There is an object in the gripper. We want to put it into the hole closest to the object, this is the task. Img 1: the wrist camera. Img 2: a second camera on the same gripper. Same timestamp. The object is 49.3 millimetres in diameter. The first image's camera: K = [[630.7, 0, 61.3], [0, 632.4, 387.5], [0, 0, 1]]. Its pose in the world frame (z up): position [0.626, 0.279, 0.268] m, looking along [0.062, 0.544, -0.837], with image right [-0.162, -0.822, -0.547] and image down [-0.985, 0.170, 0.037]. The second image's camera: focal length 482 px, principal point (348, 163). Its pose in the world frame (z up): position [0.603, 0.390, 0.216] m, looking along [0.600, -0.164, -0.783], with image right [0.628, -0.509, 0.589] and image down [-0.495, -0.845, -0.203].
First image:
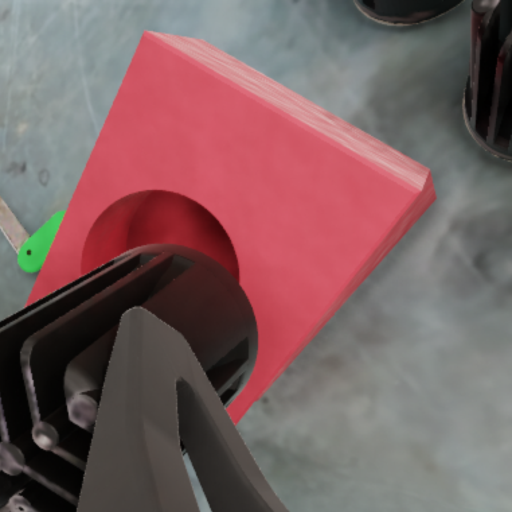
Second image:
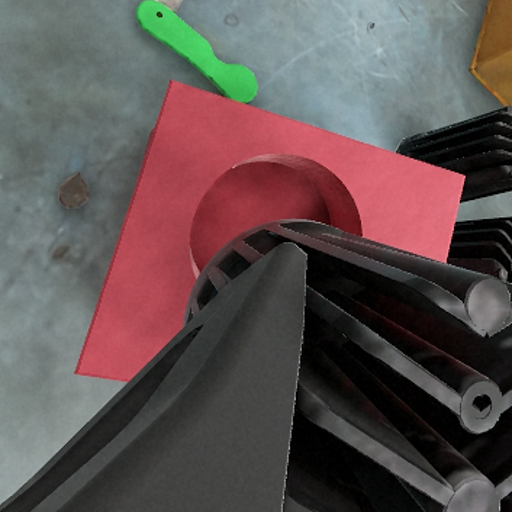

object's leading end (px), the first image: (165, 335)
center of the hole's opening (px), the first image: (155, 277)
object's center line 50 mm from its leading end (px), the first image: (77, 405)
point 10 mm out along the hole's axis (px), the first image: (142, 285)
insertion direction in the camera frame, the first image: [0.50, -0.38, 0.78]
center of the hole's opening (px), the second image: (280, 239)
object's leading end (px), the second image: (290, 321)
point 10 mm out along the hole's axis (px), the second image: (287, 242)
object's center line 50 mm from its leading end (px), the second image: (370, 405)
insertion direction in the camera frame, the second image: [-0.31, 0.06, 0.95]
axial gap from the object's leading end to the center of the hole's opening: 30.7 mm
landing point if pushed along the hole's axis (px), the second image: (270, 296)
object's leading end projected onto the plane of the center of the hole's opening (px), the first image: (202, 304)

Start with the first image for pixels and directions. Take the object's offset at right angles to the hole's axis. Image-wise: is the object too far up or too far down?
Too far down

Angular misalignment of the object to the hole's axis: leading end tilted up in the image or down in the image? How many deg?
down, 2°

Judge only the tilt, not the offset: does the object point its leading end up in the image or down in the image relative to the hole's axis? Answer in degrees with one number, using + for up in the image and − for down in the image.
-2
